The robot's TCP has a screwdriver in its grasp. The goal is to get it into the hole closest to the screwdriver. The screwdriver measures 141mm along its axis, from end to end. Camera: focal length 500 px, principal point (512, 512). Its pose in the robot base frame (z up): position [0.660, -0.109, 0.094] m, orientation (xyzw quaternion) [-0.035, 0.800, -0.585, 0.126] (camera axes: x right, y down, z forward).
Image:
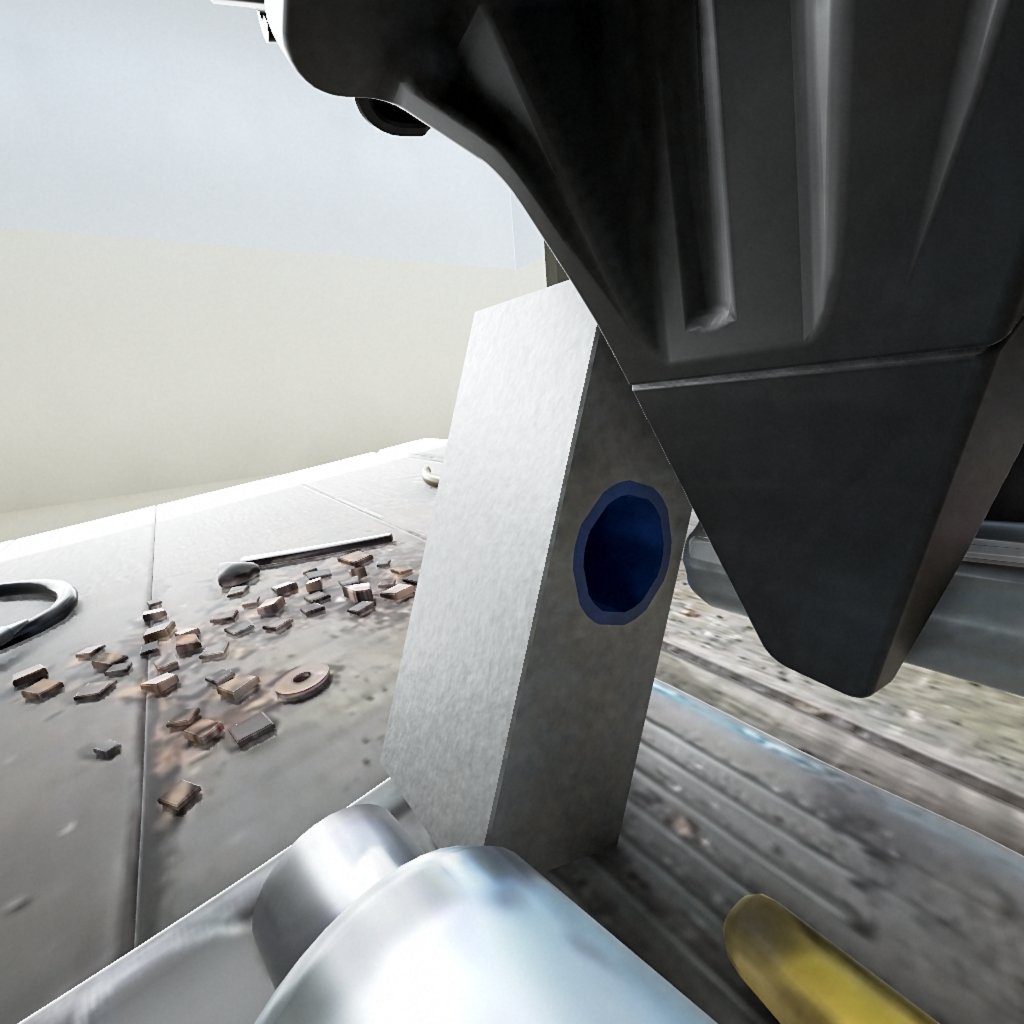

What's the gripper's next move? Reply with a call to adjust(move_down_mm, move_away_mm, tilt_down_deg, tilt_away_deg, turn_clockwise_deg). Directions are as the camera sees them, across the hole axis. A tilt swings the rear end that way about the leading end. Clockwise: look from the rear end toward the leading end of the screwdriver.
adjust(3.5, -3.0, 1, 12, 0)
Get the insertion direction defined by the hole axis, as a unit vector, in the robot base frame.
[0.74, -0.67, 0.00]
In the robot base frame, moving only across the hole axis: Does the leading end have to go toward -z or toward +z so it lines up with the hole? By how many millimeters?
-z, 1.6 mm
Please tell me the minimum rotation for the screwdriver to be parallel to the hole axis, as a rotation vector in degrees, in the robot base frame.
[-4, -5, 10]
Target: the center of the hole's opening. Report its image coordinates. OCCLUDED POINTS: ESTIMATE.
(626, 554)
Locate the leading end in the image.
(708, 552)
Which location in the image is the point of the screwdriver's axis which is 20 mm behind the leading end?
(842, 580)
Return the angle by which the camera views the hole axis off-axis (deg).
50 deg
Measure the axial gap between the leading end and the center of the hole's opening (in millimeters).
12.5 mm
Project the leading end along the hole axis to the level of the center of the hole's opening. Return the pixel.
(642, 537)
